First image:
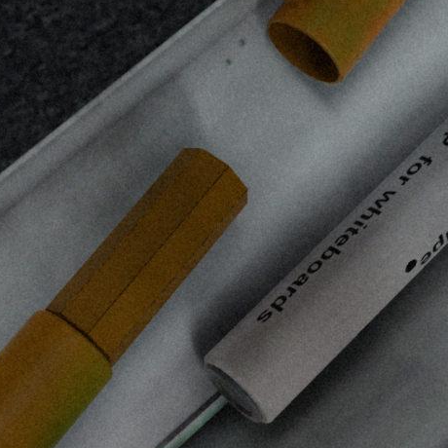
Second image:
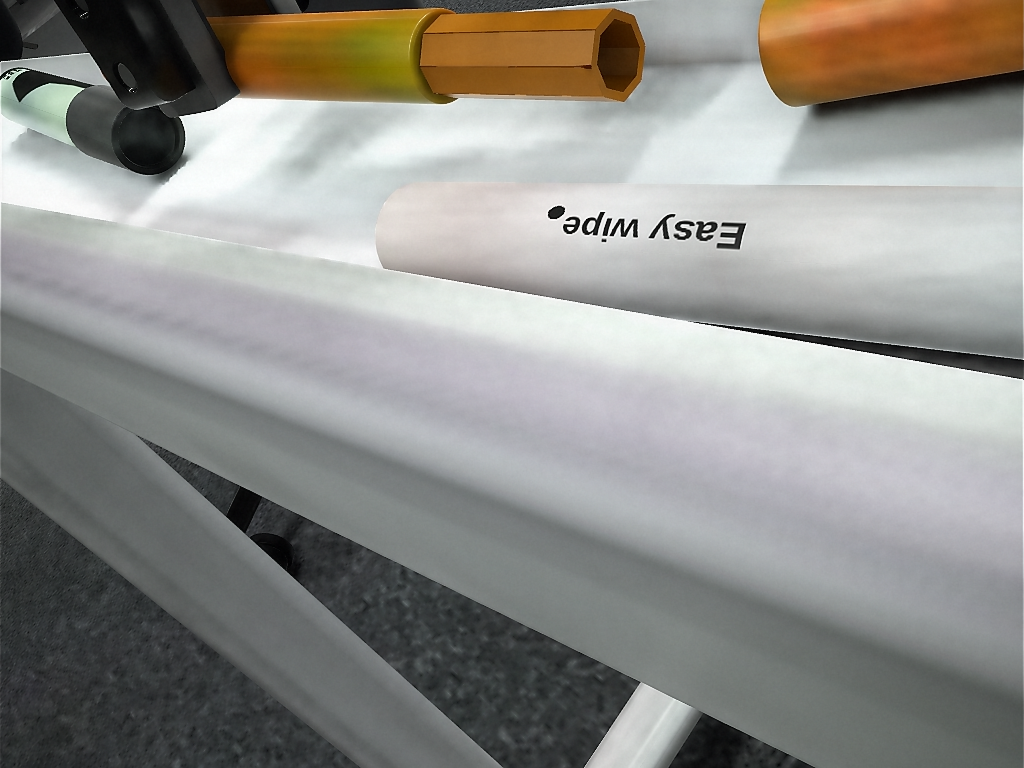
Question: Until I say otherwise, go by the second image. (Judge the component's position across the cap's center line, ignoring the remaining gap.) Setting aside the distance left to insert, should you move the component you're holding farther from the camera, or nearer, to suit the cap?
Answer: Farther
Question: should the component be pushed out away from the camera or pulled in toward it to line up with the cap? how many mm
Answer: pushed out away from the camera, 2.1 mm
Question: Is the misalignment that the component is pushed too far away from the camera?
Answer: No
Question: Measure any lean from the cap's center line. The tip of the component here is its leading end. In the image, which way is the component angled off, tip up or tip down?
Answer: Tip down
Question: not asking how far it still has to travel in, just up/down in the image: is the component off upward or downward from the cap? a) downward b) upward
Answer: b
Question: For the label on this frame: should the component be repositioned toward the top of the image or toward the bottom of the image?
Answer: Bottom
